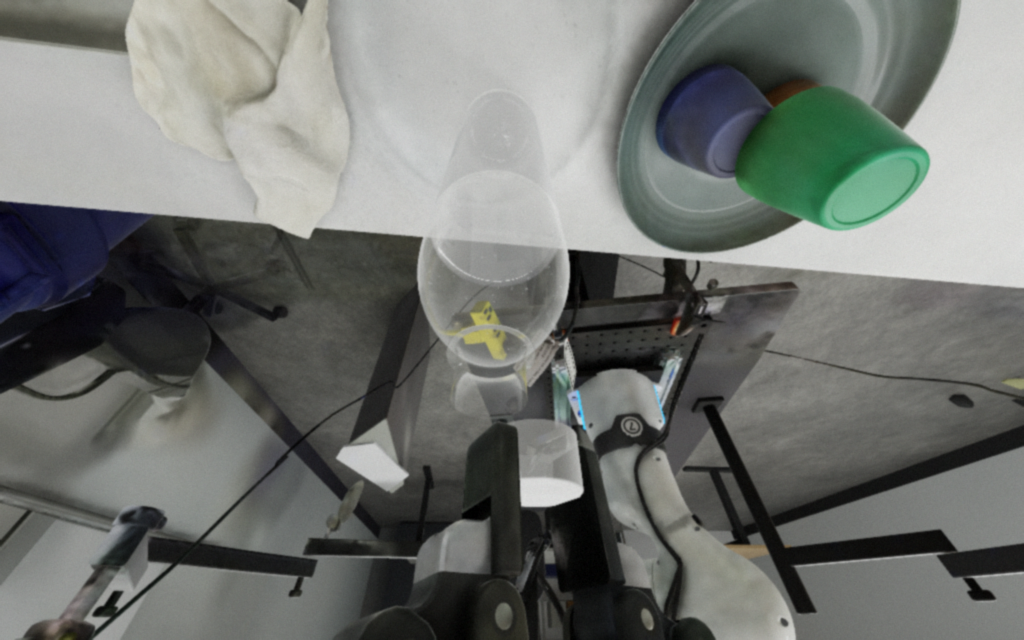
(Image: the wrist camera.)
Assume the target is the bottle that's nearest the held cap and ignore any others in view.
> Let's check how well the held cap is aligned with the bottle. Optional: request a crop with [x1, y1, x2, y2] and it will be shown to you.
[380, 260, 660, 540]
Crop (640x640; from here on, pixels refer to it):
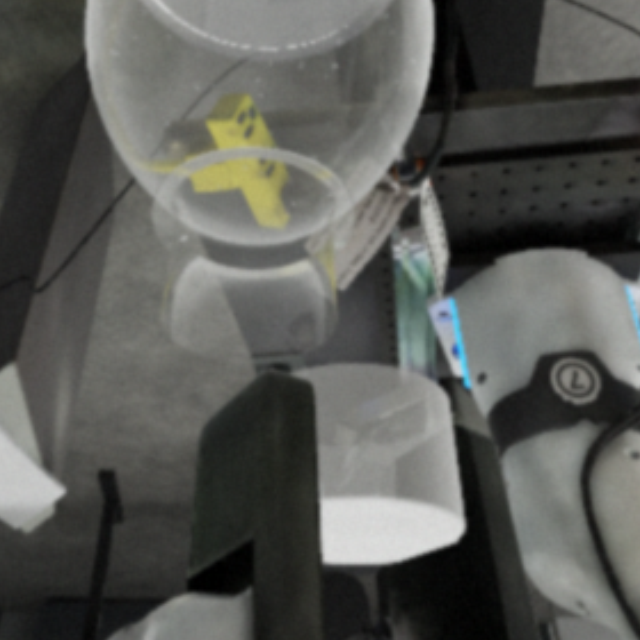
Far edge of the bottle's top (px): (258, 281)
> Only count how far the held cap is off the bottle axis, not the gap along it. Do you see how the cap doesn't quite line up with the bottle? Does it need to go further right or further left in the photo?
It needs to go further left.
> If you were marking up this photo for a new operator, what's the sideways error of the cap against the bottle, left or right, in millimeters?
Right, 15 mm
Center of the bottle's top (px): (253, 225)
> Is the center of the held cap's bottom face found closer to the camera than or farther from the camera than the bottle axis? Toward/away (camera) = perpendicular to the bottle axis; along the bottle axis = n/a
Farther
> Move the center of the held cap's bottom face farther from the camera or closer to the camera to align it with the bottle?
Closer
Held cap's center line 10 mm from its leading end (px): (354, 476)
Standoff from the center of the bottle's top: 24 mm
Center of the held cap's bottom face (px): (352, 409)
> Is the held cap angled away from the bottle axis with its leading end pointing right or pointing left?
Right
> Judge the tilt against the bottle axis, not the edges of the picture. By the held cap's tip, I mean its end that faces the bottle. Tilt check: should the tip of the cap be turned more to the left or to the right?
left
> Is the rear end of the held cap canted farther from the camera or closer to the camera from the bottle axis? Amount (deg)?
0°
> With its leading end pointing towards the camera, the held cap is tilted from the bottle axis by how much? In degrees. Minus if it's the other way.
0
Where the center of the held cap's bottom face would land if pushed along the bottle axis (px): (343, 274)
